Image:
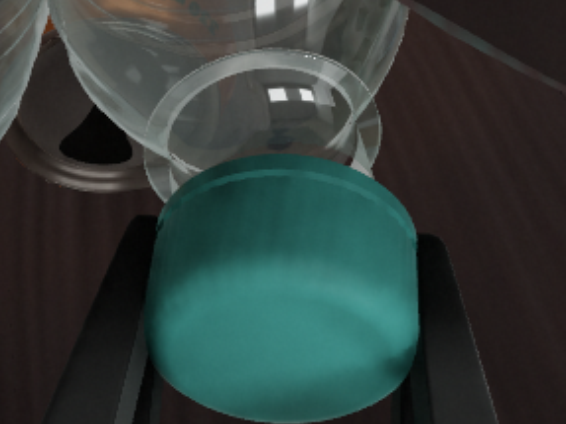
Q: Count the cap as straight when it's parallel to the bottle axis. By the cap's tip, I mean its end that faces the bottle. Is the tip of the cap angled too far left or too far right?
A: Too far right
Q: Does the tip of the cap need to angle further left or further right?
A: Further left
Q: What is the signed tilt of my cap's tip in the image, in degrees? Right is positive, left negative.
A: 12°
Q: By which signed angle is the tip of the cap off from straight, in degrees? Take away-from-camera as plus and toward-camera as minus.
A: +2°
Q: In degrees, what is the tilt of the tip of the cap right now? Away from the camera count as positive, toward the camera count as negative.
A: +2°
